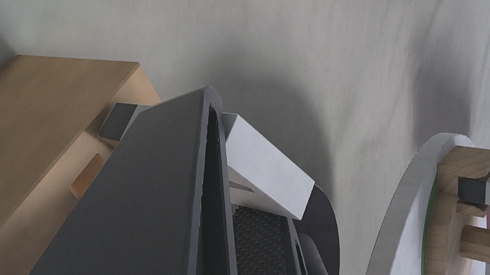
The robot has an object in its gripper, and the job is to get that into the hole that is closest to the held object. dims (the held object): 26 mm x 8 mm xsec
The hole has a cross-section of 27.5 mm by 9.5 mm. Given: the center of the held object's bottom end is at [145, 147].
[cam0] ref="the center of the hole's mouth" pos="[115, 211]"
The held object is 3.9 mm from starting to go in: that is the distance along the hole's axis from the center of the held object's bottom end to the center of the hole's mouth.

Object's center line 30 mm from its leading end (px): [250, 167]
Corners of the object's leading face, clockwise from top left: [111, 102], [190, 158], [176, 188], [93, 135]
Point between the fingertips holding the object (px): [229, 160]
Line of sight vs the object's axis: 39 deg
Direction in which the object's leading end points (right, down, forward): [-0.72, -0.04, 0.69]
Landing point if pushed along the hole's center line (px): [132, 145]
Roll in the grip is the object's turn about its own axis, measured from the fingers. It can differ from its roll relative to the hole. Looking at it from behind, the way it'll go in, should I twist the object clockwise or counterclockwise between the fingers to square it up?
clockwise
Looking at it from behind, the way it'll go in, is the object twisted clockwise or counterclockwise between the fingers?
counterclockwise
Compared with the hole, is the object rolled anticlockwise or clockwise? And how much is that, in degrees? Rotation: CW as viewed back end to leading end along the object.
Anticlockwise, 17 deg
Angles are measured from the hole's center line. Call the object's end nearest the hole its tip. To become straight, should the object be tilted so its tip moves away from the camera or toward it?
It should be tilted so its tip moves toward the camera.
